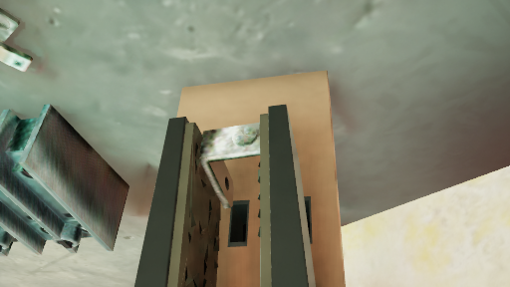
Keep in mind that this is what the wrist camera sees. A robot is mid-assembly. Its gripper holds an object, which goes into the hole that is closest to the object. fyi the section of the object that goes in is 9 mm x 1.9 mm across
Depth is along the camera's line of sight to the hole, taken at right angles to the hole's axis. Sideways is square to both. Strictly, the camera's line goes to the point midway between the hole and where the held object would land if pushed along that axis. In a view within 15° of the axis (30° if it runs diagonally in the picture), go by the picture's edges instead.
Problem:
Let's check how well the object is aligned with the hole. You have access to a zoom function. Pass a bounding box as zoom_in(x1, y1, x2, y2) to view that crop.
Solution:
zoom_in(130, 117, 300, 287)
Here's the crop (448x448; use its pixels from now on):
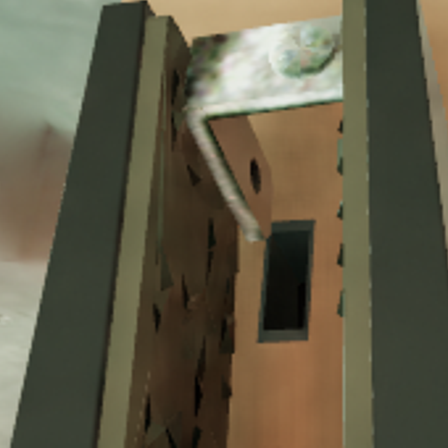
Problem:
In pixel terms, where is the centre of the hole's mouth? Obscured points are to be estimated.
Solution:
(286, 279)
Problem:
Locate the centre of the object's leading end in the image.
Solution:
(263, 212)
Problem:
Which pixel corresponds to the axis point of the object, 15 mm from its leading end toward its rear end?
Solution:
(220, 121)
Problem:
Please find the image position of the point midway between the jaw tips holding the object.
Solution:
(287, 73)
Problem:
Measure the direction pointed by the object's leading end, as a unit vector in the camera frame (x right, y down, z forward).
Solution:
[0.23, 0.67, 0.71]
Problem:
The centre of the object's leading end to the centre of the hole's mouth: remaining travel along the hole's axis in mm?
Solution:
9.9 mm
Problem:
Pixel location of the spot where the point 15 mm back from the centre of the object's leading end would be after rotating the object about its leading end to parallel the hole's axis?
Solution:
(220, 138)
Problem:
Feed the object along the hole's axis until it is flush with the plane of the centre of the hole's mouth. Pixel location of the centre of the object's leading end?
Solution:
(286, 253)
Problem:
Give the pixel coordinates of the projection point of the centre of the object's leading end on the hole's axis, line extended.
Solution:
(263, 239)
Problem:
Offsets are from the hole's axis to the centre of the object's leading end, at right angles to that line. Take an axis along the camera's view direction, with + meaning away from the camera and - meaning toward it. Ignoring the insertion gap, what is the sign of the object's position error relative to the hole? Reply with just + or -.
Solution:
+
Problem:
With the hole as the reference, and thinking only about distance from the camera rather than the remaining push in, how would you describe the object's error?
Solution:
Further from the camera than the target
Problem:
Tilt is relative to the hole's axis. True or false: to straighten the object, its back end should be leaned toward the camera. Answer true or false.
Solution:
true
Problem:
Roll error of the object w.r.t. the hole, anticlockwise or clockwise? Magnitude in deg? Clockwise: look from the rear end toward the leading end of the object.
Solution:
3° anticlockwise
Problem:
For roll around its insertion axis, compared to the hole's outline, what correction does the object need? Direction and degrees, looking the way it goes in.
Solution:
Clockwise 3°
